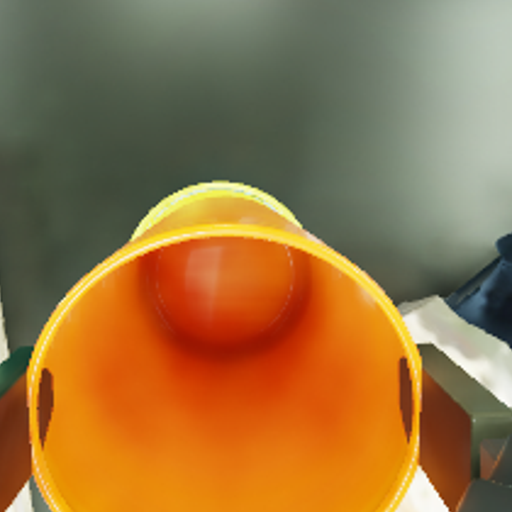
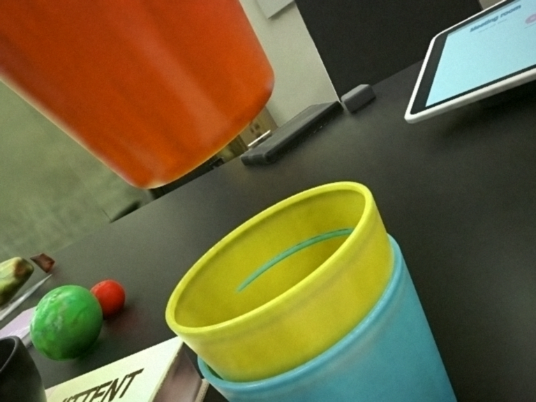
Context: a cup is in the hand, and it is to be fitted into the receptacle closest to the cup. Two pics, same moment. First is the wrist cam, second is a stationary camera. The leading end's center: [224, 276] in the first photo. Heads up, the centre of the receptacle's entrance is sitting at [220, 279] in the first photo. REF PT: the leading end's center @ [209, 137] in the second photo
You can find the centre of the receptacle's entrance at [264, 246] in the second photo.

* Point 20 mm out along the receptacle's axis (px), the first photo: [220, 288]
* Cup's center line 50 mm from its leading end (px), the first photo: [225, 344]
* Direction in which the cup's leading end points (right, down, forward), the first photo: [-0.02, -0.16, 0.99]
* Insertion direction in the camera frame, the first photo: [-0.04, 0.01, 1.00]
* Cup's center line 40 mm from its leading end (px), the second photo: [122, 28]
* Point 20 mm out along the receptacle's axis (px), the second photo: [231, 196]
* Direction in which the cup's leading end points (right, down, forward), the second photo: [0.57, 0.72, 0.39]
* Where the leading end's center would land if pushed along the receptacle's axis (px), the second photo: [272, 234]
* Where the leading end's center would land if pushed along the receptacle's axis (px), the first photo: [222, 261]
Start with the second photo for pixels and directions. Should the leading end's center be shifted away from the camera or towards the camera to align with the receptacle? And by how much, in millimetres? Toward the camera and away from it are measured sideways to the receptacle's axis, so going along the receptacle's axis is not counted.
Towards, 5.7 mm
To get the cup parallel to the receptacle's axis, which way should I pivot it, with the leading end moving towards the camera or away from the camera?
Towards
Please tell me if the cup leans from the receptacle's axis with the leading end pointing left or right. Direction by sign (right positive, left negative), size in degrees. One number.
6
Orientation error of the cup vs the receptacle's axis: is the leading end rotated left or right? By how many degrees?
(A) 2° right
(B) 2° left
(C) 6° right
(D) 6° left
C
